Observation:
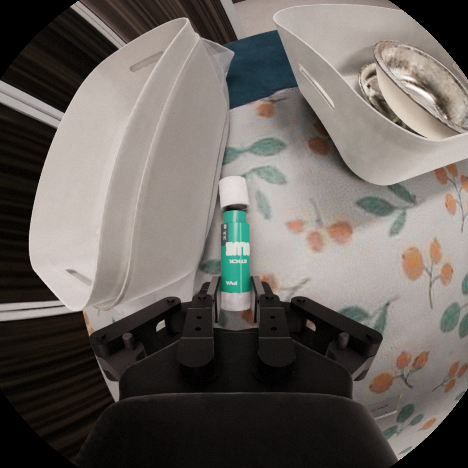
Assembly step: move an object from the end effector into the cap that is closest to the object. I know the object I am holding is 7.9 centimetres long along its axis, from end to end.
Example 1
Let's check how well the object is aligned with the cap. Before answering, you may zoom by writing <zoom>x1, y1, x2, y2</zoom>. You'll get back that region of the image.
<zoom>160, 170, 300, 310</zoom>
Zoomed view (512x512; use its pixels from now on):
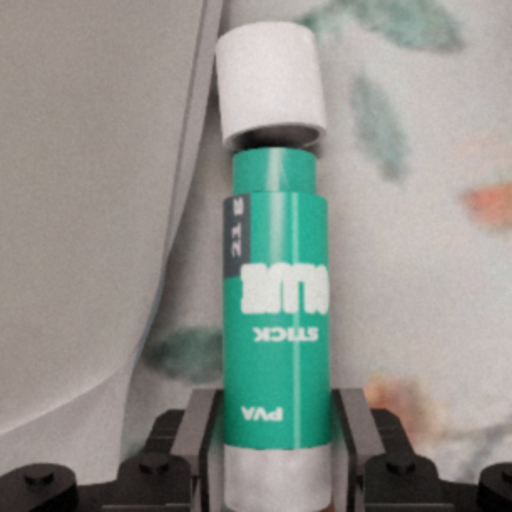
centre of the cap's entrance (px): (275, 139)

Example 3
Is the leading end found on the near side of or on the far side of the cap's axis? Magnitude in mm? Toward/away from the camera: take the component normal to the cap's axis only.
far side, 2 mm
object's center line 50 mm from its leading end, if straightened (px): (297, 375)
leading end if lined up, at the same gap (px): (277, 155)

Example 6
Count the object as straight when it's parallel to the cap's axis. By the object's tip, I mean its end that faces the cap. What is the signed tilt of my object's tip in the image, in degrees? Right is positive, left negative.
5.4°

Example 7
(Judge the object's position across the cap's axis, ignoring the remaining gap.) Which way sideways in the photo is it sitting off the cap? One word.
left

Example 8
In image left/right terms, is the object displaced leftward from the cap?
Yes
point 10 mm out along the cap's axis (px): (280, 181)
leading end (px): (274, 158)
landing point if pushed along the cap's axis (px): (272, 141)
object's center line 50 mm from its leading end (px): (276, 376)
